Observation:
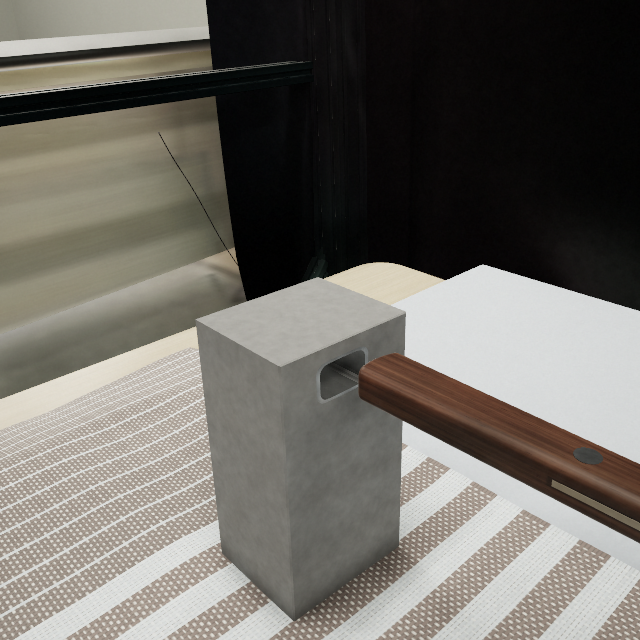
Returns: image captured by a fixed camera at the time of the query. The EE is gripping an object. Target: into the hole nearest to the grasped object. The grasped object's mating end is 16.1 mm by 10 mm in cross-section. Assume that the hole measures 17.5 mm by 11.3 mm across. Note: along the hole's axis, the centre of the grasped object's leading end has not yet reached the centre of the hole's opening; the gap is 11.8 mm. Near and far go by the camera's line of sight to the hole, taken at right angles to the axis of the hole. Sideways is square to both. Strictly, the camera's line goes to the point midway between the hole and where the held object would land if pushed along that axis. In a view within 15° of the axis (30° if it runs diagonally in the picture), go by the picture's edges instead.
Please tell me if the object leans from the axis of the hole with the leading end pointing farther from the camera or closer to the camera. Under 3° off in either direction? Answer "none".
none
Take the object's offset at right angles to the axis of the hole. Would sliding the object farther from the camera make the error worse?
No
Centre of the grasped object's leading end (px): (373, 372)
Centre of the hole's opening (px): (343, 374)
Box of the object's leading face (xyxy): [354, 351, 392, 395]
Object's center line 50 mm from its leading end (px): (536, 453)
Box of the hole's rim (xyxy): [320, 350, 365, 399]
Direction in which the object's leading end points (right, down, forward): [-0.66, -0.30, 0.69]
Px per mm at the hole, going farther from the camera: 2.2
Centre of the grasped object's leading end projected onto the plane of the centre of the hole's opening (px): (344, 358)
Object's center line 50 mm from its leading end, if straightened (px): (536, 453)
